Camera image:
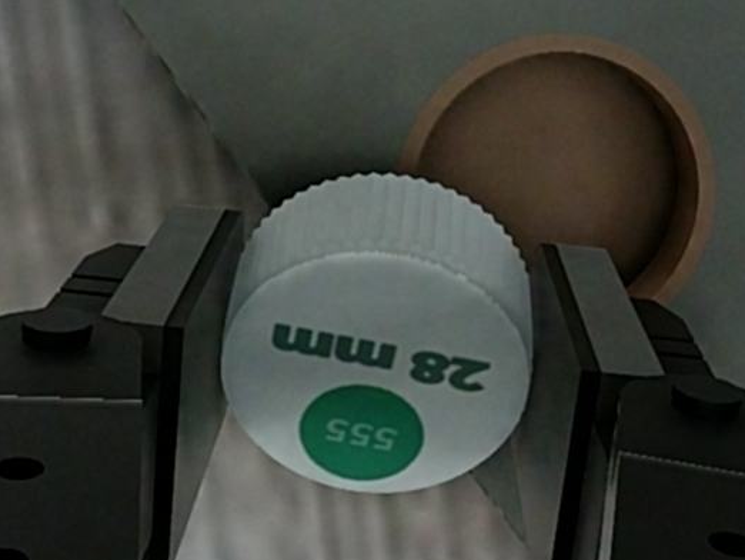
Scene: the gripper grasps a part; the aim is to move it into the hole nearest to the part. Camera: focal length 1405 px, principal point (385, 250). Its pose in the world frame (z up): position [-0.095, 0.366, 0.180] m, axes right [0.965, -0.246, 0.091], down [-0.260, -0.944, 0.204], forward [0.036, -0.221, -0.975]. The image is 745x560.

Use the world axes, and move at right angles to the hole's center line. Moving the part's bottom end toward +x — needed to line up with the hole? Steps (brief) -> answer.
Move to the right ≈ 19.7 mm, along [0.97, -0.25, 0.00]
Move toward the bottom of the picture ≈ -9.3 mm, along [-0.25, -0.97, 0.00]
x: 19.7 × 0.97 + -9.3 × -0.25 = 21.4 mm
Answer: yes
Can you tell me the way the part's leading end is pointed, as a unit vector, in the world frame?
[0.22, 0.31, -0.93]
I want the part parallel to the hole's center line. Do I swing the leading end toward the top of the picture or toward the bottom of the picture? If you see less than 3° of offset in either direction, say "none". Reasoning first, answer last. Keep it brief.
Leading end at (382, 301)
10 mm back along its center line: (376, 359)
If it were straight, that would be at (391, 326)
The difference has a component of 35.3 px toward the bottom of the picture
At about 9.91 px/mm, that's 35.3 / 9.91 = 3.6 mm
Its rear end leans asin(3.6 / 10) = 21° that way, so its leading end points toward the top of the picture
Answer: down
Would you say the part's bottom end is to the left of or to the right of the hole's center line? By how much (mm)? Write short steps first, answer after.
Leading end at (382, 301), hole at (556, 198)
Gap along the axis ≈ 6.9 mm
Pushed straight in, it lands at (376, 286)
Its miss has a component of 179.4 px to the left
Scale that way ≈ 9.12 px/mm
Offset = 179.4 / 9.12 = 19.7 mm
Answer: 19.7 mm left
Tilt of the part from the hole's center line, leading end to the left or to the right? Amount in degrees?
8° right
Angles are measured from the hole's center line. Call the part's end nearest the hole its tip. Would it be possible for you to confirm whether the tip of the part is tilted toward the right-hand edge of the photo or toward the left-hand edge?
It is tilted toward the right-hand edge.
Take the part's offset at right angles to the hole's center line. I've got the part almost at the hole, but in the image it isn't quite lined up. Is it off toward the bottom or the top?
bottom
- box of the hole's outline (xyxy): [412, 51, 699, 339]
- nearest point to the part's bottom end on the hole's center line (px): (570, 209)
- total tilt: 22°
